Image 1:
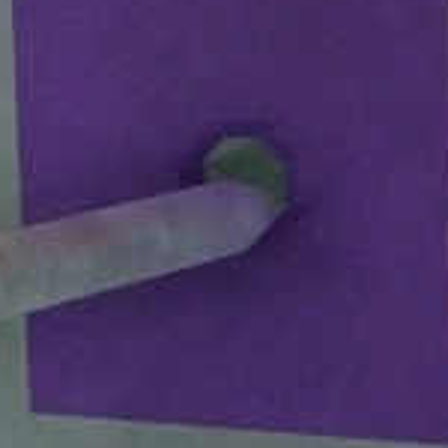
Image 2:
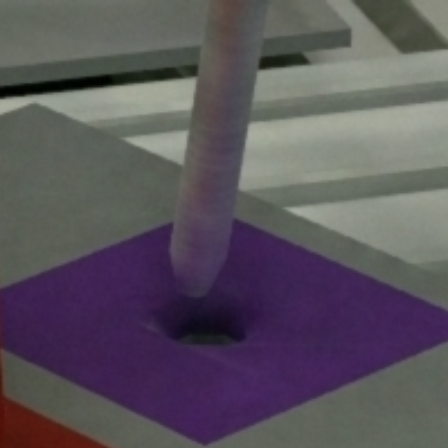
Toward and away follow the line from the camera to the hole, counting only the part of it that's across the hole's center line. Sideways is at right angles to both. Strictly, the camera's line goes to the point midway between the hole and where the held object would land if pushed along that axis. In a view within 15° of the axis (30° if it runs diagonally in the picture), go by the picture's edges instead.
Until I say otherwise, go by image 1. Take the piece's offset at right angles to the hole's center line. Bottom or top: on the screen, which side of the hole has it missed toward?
bottom
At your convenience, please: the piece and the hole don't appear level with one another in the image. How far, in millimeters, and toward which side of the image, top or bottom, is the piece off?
Toward the bottom, 2 mm
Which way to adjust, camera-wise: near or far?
Far.
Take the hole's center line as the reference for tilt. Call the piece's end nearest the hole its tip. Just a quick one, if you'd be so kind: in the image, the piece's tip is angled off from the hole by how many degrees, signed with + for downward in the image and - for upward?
+6°
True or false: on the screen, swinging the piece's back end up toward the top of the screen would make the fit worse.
True
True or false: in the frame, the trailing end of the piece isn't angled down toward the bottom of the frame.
True
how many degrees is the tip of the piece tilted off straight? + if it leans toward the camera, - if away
+10°
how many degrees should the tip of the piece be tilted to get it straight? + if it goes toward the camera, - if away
-10°
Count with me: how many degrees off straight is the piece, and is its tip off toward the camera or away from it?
10 degrees, toward the camera.
